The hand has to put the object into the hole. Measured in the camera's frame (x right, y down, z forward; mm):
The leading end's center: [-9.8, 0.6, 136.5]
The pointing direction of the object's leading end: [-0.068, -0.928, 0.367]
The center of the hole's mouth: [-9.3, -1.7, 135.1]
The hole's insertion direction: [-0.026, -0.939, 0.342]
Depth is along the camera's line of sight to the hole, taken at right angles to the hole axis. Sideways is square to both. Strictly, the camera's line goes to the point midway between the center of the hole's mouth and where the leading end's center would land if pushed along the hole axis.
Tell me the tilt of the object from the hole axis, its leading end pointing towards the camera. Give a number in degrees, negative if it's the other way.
-1.7

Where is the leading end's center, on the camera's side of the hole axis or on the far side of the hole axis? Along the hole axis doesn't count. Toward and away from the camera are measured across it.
Far side

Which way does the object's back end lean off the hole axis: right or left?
Right
